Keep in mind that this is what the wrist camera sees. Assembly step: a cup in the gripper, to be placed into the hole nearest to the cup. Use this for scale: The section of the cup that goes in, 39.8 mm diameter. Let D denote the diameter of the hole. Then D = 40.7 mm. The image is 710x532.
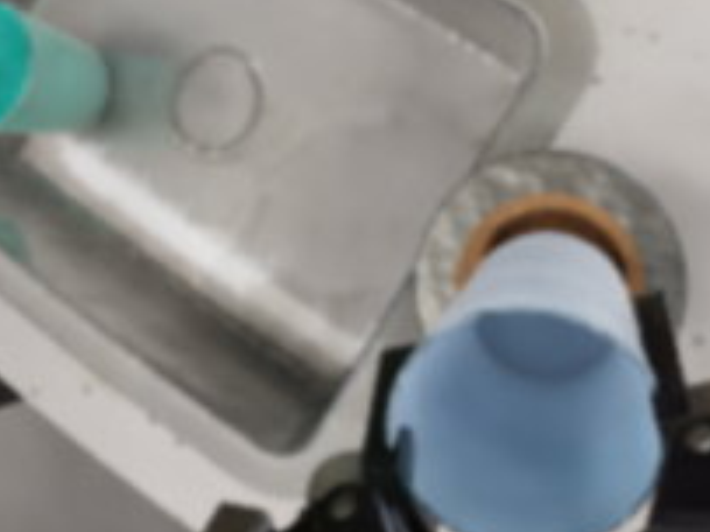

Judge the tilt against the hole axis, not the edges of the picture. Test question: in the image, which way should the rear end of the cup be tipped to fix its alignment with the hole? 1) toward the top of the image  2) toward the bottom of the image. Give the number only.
1
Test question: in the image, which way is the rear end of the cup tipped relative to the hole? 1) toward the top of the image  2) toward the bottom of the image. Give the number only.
2
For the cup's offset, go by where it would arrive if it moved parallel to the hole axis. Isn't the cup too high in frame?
No
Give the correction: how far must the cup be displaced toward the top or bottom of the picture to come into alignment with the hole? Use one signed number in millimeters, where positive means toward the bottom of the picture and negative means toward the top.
-4 mm
